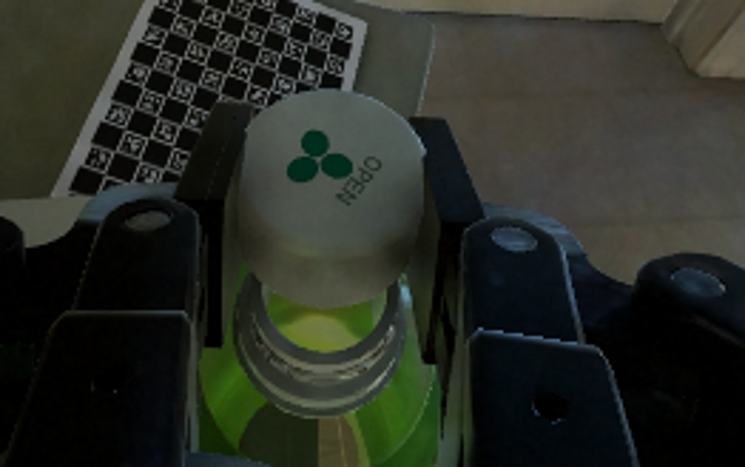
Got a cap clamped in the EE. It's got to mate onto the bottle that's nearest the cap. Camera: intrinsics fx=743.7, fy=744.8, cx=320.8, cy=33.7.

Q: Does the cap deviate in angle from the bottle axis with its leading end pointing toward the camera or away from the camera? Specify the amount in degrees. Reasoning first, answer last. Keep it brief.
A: Leading end at (326, 221)
10 mm back along its center line: (329, 189)
If it were straight, that would be at (329, 196)
The difference has a component of 6.4 px away from the camera
At about 5.99 px/mm, that's 6.4 / 5.99 = 1.1 mm
Its back end leans asin(1.1 / 10) = 6° that way, so its leading end points toward the camera
Answer: 6° toward
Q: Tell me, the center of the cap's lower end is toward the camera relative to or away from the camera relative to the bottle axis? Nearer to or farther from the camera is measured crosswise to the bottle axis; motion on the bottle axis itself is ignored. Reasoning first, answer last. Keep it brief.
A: Leading end at (326, 221), bottle at (325, 285)
Gap along the axis ≈ 6.1 mm
Pushed straight on, it lands at (324, 236)
Its miss has a component of 48.6 px away from the camera
Scale that way ≈ 5.83 px/mm
Offset = 48.6 / 5.83 = 8.3 mm
Answer: Away
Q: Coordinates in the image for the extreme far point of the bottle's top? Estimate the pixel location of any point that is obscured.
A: (335, 214)
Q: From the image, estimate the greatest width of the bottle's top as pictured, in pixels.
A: 153
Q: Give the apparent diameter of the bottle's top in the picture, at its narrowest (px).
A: 149
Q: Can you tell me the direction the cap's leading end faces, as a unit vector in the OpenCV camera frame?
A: [-0.04, 0.68, 0.73]
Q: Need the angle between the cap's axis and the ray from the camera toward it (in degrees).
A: 29
